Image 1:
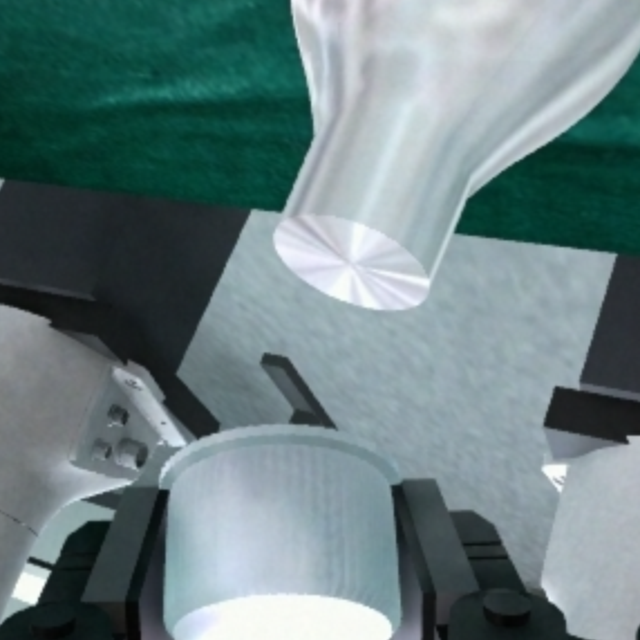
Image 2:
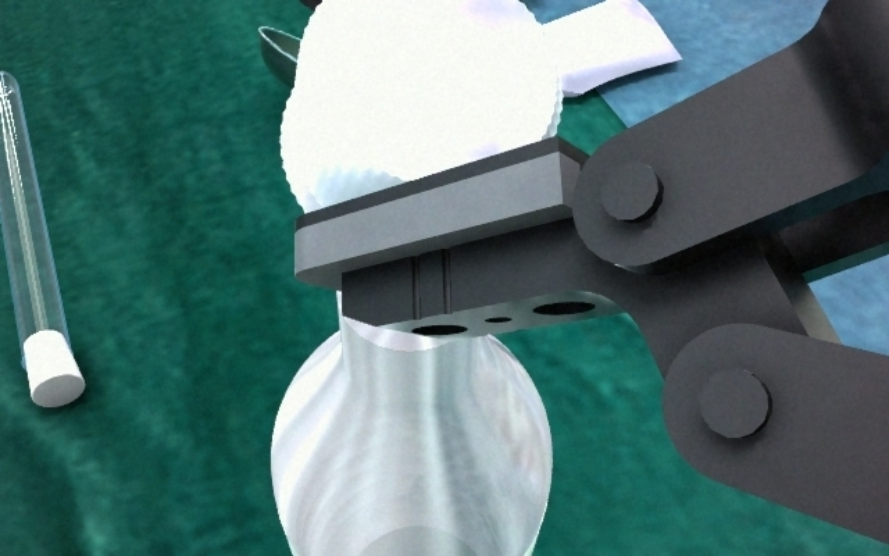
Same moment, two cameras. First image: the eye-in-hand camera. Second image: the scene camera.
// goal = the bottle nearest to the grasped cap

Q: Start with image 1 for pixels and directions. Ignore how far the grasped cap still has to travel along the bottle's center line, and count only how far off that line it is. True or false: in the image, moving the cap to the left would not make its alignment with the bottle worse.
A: True
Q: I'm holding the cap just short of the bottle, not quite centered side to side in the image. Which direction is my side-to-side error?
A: Rightward.
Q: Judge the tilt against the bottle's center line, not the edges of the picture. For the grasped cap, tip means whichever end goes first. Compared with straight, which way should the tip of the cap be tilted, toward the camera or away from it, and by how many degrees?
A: Toward the camera, 14°
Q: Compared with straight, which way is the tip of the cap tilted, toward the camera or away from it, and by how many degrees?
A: Away from the camera, 14°
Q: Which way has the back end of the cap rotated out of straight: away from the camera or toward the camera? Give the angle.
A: Toward the camera, 14°
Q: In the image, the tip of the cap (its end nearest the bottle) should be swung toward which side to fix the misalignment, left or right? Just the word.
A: right
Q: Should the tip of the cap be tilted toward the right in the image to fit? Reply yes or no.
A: yes
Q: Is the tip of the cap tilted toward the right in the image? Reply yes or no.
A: no
